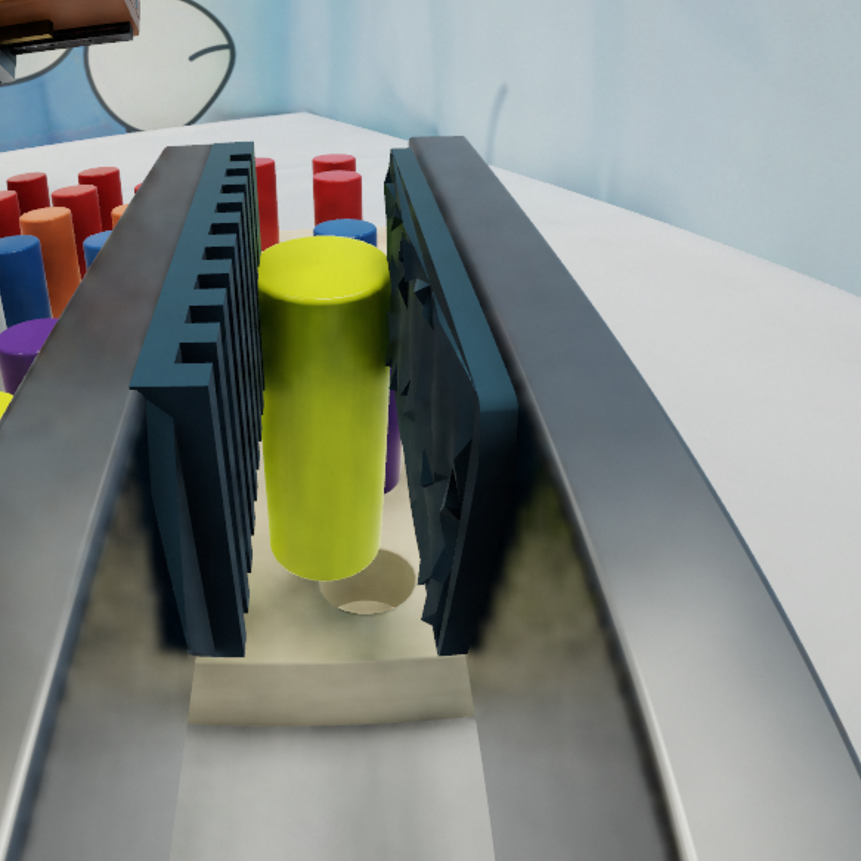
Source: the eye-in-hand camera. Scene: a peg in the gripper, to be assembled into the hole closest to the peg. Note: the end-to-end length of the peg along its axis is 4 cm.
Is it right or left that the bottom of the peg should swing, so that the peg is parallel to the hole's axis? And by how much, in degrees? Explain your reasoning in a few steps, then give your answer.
Bottom at (325,541)
30 mm back along its center line: (322,350)
If it were straight, that would be at (320,333)
The difference has a component of 3.3 px right
At about 9.25 px/mm, that's 3.3 / 9.25 = 0.4 mm
Its rear end leans asin(0.4 / 30) = 1° that way, so its bottom points left
Answer: 1 degree right
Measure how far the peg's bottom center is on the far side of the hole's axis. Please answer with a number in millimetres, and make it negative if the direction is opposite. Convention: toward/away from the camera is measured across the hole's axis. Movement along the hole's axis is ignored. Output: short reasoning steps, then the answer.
Bottom at (325,541), hole at (367,578)
Gap along the axis ≈ 11.9 mm
Pushed straight in, it lands at (326,603)
Its miss has a component of 25.0 px towards the camera
Scale that way ≈ 4.84 px/mm
Offset = 25.0 / 4.84 = 5.2 mm
Answer: -5.2
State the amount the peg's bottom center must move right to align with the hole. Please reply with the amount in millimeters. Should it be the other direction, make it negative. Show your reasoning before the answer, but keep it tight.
Bottom at (325,541), hole at (367,578)
Gap along the axis ≈ 11.9 mm
Pushed straight in, it lands at (326,603)
Its miss has a component of 40.5 px left
Scale that way ≈ 7.05 px/mm
Offset = 40.5 / 7.05 = 5.7 mm
Answer: 5.7
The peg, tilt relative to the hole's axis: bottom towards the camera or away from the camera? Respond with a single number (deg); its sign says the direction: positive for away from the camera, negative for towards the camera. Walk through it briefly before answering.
If it were straight, the peg would be seen about 49° from end-on
It's seen about 42° from end-on
Its rear end leans 49 - 42 = 7° towards the camera, so its bottom points away from the camera
Answer: 7
